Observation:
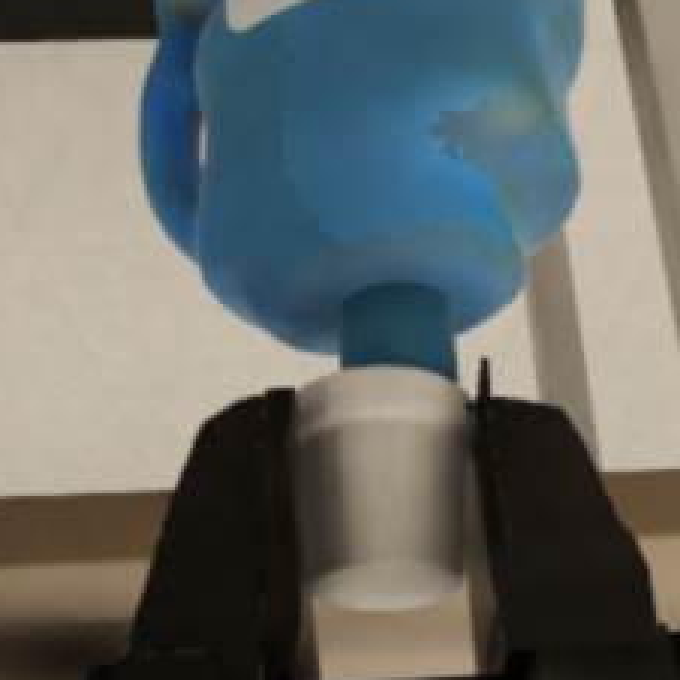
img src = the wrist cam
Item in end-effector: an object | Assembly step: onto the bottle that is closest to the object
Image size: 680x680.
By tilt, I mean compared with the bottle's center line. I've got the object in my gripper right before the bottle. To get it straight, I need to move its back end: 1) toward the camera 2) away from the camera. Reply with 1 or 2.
2
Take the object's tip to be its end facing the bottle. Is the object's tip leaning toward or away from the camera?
It's leaning away from the camera.
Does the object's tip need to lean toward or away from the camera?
It needs to lean toward the camera.
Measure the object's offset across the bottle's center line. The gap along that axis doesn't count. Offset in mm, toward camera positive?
-1.5 mm
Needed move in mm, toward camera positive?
1.5 mm
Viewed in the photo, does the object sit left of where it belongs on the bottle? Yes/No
Yes
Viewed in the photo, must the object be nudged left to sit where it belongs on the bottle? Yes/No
No
